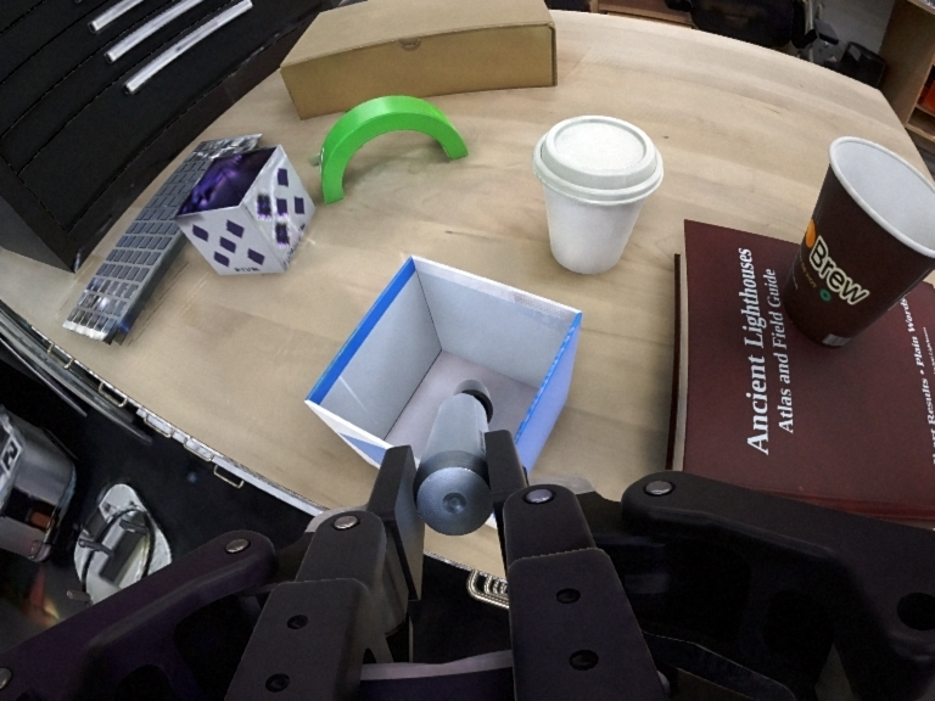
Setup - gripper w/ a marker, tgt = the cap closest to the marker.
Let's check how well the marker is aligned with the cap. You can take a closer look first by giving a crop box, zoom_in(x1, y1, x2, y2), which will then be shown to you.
zoom_in(390, 350, 520, 480)
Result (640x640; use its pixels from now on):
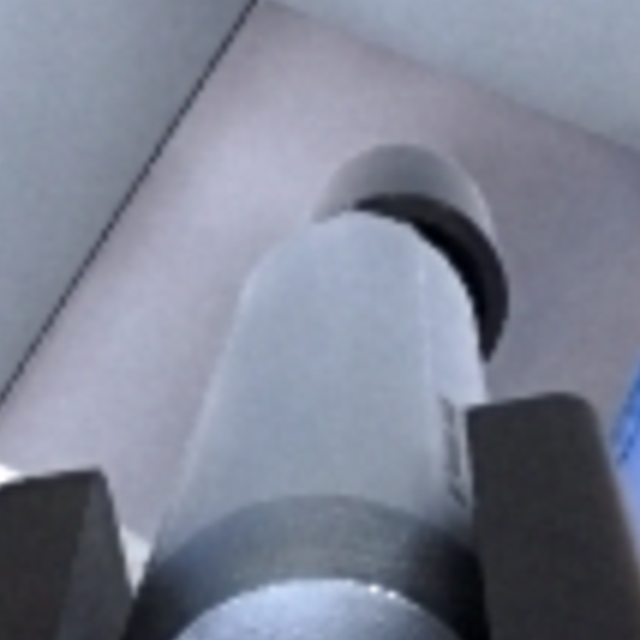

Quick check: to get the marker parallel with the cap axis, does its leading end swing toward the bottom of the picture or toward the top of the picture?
Up

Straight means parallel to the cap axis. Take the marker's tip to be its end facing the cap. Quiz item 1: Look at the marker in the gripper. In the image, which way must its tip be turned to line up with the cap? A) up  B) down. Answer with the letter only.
A

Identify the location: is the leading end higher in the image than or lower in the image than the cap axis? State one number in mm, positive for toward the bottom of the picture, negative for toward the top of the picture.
-3.2

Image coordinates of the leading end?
[360, 290]

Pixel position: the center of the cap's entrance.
[400, 302]

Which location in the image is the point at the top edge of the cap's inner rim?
[400, 216]

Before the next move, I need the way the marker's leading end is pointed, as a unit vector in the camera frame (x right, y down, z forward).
[0.01, -0.06, 1.00]

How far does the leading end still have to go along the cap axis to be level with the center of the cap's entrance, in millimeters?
Hard to tell when looking along the axis: about 4 to 28 mm. A look from the side would settle it.
